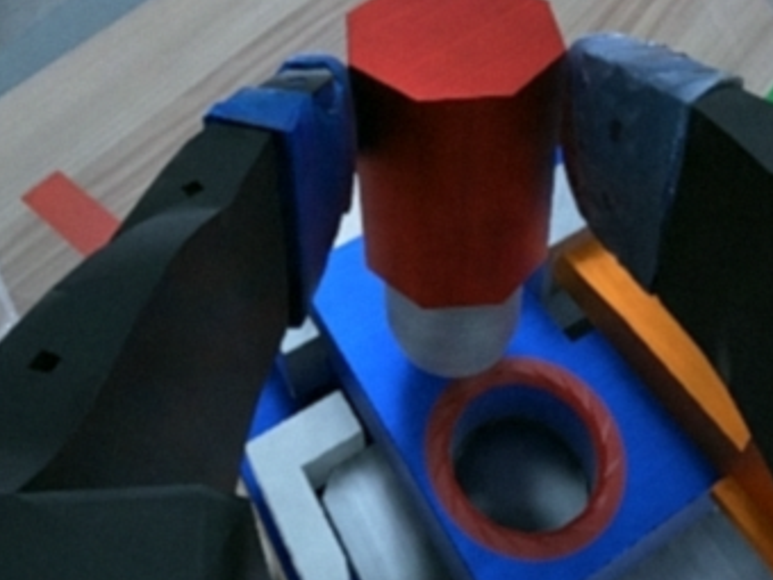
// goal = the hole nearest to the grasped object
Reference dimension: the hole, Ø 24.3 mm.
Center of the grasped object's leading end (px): (452, 325)
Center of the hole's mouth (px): (523, 449)
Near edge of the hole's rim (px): (522, 534)
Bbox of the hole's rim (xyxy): [446, 375, 602, 534]
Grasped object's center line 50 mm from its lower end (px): (452, 107)
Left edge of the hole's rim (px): (445, 439)
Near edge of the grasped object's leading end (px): (446, 380)
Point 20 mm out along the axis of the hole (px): (530, 393)
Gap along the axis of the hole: 0.98 cm
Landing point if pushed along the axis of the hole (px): (452, 353)
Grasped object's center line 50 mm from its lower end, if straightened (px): (451, 134)
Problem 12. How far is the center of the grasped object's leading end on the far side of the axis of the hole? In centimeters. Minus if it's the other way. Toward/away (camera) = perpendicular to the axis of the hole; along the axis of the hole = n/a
1.55
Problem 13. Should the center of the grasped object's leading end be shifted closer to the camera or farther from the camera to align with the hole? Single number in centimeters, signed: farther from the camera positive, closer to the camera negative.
-1.55
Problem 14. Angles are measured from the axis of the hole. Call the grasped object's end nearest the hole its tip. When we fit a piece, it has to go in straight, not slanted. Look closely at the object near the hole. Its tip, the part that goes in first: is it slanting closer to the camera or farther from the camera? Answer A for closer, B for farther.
A
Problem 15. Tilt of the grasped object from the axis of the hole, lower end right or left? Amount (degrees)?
0°
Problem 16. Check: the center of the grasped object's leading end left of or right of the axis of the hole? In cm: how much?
Left, 1.32 cm
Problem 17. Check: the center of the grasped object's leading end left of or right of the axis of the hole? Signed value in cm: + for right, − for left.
-1.32
